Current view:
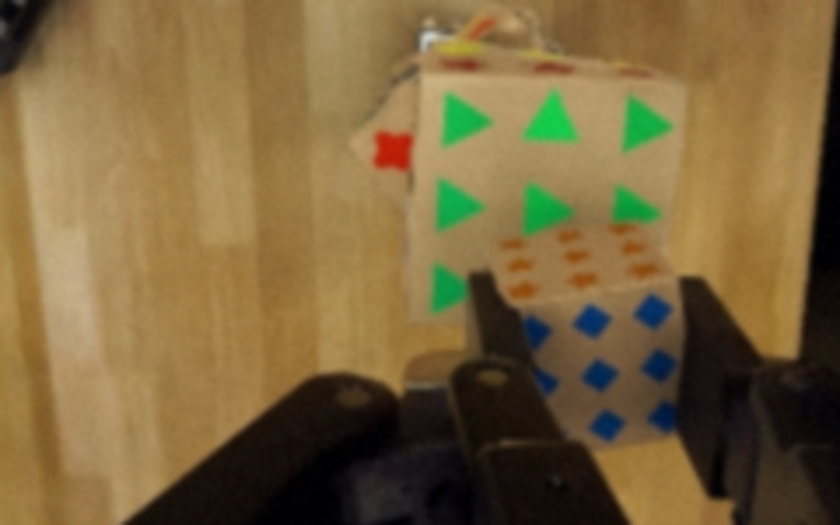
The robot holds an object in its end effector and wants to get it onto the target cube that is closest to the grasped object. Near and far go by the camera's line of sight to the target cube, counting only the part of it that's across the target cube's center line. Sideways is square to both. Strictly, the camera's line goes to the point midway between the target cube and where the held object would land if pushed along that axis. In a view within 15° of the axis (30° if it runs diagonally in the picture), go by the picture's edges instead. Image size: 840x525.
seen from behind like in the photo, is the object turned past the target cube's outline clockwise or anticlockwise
anticlockwise

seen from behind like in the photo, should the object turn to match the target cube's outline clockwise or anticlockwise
clockwise

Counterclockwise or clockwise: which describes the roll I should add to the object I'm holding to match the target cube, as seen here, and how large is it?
Clockwise, 12°.

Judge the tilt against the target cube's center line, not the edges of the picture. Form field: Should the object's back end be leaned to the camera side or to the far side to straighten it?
The back end should be leaned 4° to the camera side.

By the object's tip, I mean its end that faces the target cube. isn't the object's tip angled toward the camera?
yes

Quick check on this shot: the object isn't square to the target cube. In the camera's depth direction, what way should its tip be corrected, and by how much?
Away from the camera, 4°

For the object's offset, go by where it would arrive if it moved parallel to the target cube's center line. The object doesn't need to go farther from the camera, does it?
No, it doesn't.

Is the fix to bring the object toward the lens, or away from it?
Toward the lens, 14.2 mm.

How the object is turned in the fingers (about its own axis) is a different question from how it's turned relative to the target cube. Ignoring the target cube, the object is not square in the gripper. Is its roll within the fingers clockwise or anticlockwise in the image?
Anticlockwise

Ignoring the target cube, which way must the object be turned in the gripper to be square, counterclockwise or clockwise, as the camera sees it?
It must be turned clockwise in the gripper.

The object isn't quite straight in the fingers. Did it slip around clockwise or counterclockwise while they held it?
It slipped around counterclockwise, 11 degrees.
